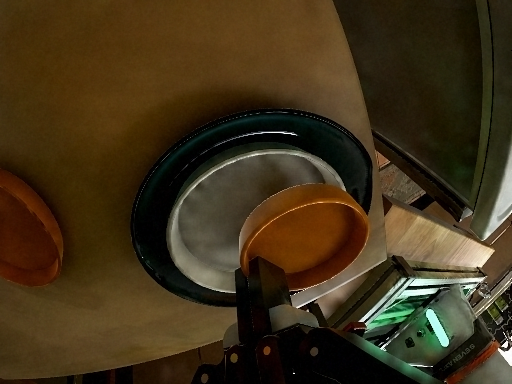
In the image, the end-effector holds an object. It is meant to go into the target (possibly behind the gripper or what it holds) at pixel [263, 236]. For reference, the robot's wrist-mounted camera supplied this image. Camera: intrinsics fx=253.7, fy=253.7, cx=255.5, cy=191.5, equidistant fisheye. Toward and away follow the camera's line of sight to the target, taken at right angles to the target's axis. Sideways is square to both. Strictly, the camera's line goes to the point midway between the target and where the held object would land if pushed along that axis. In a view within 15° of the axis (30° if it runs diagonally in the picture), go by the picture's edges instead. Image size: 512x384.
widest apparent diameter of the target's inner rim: 177 px
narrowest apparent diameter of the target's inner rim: 127 px
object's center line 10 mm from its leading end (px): [307, 250]
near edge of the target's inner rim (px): [226, 165]
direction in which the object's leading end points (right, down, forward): [-0.17, -0.57, 0.80]
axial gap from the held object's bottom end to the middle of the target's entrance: 10 mm
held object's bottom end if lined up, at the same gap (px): [269, 251]
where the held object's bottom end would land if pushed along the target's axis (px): [293, 220]
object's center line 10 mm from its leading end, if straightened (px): [309, 250]
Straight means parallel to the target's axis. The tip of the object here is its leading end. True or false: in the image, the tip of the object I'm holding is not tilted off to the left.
True
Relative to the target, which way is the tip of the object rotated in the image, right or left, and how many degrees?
Right, 4 degrees
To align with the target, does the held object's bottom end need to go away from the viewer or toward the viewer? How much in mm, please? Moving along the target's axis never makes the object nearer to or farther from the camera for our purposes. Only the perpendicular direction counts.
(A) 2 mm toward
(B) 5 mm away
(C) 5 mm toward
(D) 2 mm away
D
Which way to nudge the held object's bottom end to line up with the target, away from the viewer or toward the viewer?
away
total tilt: 4°
